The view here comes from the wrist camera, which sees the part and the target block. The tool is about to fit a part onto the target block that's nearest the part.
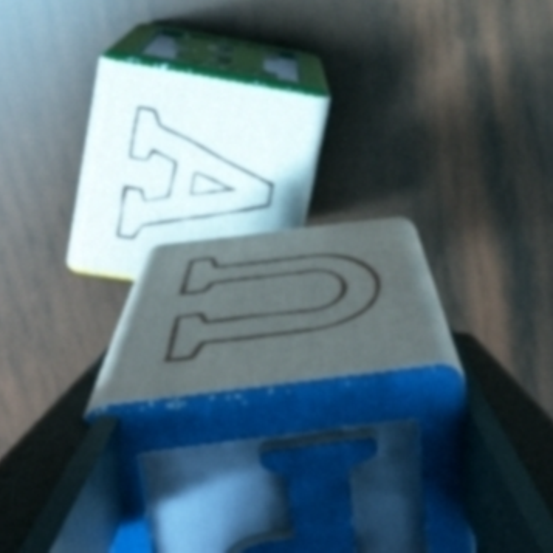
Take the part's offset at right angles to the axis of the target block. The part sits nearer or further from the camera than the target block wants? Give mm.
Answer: Further, 13 mm.
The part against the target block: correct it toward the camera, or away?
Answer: toward the camera
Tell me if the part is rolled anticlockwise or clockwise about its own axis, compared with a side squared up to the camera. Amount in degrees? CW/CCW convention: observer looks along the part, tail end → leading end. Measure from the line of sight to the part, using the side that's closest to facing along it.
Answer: anticlockwise, 6 degrees
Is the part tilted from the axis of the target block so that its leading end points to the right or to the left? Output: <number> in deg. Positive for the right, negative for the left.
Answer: +1
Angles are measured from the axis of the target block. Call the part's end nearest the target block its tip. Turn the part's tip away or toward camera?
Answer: away
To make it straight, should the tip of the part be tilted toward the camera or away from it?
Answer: The tip should be tilted 3° away from the camera.
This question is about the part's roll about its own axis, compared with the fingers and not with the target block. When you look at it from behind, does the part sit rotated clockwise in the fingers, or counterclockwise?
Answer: counterclockwise
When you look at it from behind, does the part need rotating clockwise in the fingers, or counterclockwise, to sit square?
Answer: clockwise
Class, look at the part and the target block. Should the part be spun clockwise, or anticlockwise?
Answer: clockwise
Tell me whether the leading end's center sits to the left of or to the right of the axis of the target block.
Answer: right
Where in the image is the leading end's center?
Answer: [293, 347]
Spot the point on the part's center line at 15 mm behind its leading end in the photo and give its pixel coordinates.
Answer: [293, 430]
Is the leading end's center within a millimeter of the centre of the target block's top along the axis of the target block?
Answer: no
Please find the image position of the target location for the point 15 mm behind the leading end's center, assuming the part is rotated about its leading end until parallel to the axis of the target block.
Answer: [296, 423]
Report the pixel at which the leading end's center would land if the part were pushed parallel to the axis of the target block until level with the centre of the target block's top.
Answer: [291, 281]
